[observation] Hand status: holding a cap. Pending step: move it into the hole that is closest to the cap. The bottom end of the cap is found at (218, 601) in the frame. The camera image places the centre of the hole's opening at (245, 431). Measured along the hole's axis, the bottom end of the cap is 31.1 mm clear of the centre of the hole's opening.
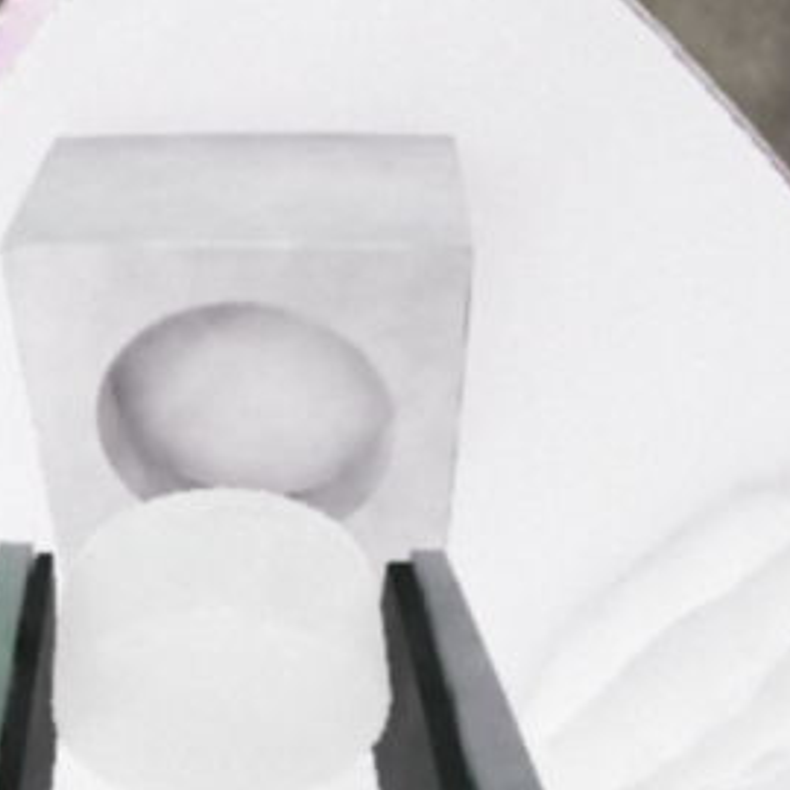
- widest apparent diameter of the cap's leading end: 312 px
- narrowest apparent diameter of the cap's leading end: 209 px
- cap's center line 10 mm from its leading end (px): (220, 665)
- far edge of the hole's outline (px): (229, 540)
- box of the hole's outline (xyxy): [96, 301, 397, 542]
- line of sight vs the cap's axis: 48°
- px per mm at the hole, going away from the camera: 5.6
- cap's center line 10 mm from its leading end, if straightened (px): (208, 663)
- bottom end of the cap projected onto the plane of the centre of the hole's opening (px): (242, 444)
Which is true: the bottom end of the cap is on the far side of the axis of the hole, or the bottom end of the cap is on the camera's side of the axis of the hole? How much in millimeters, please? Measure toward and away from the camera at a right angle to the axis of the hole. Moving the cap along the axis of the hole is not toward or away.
2 mm to the far side
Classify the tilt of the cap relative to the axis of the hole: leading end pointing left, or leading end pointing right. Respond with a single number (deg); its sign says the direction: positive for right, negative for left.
-8
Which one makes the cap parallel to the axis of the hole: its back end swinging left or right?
left
